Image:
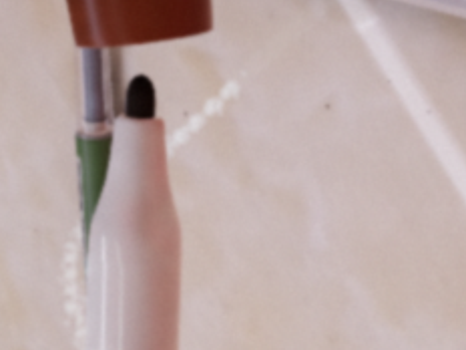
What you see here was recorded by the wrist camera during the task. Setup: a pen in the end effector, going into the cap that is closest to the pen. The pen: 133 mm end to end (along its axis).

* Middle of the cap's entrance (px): [144, 38]
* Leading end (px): [141, 74]
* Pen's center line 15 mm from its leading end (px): [135, 249]
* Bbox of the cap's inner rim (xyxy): [84, 30, 205, 47]
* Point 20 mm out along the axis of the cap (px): [176, 280]
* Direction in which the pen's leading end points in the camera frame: [0.05, -0.95, -0.30]
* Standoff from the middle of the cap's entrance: 0.30 cm
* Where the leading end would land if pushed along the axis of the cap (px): [136, 37]
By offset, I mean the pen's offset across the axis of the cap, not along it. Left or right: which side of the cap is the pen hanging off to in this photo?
left
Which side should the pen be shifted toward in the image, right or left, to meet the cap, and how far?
Right, 0.6 mm
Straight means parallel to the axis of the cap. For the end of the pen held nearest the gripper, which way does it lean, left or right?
left
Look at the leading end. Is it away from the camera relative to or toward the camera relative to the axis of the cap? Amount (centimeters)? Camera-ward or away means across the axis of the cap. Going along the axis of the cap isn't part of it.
Can't tell exactly from this view: probably between 0.10 cm away and 1.10 cm away. A closer look or another angle would help.
